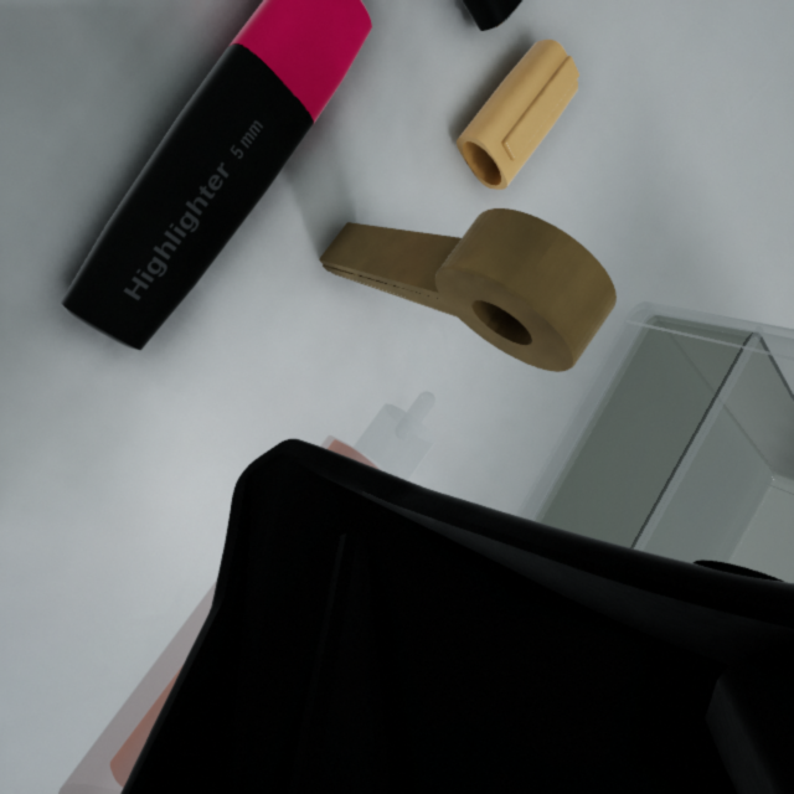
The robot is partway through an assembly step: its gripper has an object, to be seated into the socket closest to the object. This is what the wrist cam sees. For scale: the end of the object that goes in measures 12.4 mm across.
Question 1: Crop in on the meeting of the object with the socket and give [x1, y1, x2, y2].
[270, 180, 580, 490]
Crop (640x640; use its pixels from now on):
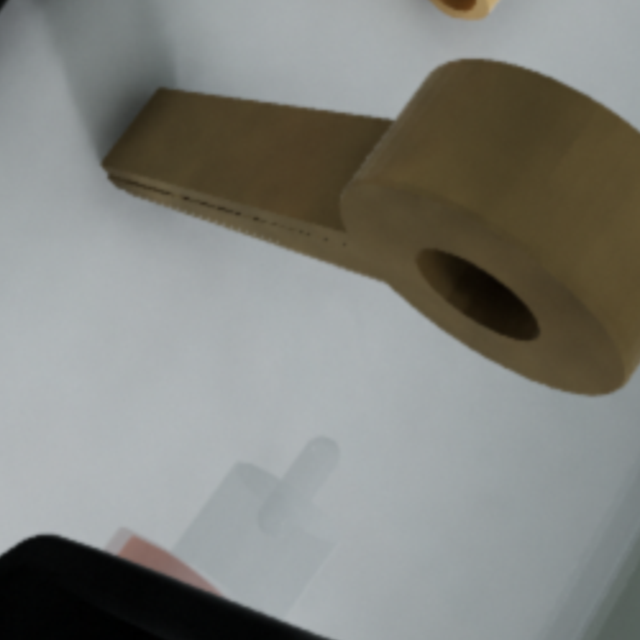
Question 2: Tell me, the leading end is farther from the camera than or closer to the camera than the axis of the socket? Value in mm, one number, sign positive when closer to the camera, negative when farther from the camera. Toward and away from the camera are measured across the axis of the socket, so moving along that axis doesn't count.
4
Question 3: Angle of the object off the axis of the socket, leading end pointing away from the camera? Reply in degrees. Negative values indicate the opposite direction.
8
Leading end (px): [332, 440]
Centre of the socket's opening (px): [476, 295]
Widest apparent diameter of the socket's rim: 146 px
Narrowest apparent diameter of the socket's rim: 48 px
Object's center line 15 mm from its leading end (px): [242, 563]
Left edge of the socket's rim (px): [415, 253]
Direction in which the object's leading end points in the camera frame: [0.58, -0.77, 0.26]
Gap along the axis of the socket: 21 mm
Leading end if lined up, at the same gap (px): [356, 464]
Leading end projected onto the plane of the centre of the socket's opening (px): [456, 267]
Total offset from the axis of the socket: 5 mm
